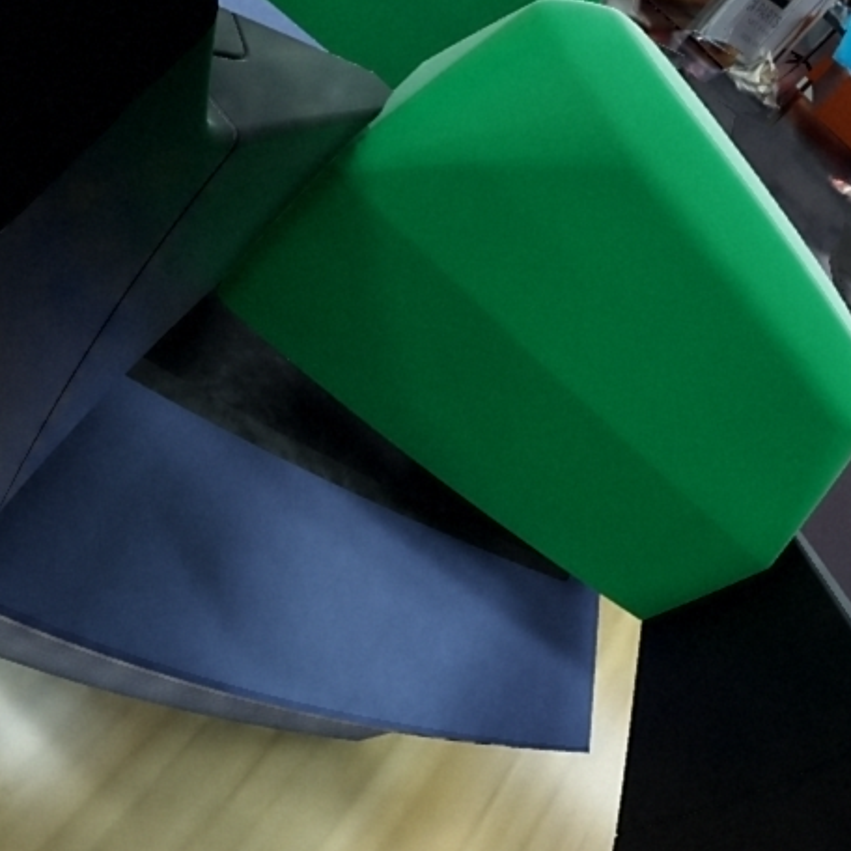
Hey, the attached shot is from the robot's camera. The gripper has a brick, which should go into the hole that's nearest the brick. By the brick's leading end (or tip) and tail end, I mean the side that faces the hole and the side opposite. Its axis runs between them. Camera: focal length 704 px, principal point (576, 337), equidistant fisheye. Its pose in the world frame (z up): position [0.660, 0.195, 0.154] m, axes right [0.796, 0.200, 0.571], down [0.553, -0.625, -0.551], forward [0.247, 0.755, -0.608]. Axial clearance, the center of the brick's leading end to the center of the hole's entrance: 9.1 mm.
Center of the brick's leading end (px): (482, 396)
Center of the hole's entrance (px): (397, 359)
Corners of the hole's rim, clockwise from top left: (235, 118), (566, 367), (548, 558), (117, 342)
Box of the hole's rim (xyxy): [117, 118, 566, 558]
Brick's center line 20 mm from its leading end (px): (613, 310)
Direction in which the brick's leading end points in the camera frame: [-0.76, 0.50, 0.41]
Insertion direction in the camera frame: [-0.79, 0.30, 0.53]
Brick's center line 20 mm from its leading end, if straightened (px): (620, 348)
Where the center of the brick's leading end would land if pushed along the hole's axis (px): (431, 413)

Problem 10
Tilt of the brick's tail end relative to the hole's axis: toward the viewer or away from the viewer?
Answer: Away

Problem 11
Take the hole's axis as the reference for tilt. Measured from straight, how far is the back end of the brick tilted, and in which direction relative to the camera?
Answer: 8°, away from the camera

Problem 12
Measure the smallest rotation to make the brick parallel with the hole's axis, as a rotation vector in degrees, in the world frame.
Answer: [12, 6, -4]

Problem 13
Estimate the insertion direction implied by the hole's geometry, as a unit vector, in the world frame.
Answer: [-0.34, 0.06, -0.94]

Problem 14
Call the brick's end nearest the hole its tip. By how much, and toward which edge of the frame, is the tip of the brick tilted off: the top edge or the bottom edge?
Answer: 11° toward the bottom edge

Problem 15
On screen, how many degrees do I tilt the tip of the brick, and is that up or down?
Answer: 11°, up

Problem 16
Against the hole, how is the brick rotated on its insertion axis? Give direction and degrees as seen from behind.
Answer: Clockwise 14°

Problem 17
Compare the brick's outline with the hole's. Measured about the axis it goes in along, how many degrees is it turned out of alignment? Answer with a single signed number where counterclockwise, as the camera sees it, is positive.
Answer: -14 degrees

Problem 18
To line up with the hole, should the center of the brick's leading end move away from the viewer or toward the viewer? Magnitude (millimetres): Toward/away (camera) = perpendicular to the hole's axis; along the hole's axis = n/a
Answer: 2.2 mm toward

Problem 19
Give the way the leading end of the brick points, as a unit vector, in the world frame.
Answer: [-0.23, -0.16, -0.96]

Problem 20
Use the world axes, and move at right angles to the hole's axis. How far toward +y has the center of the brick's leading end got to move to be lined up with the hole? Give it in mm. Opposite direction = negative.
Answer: 2.1

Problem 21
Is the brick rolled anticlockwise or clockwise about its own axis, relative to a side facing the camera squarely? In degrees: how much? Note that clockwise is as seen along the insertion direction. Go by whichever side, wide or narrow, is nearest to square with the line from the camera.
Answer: 28 deg anticlockwise
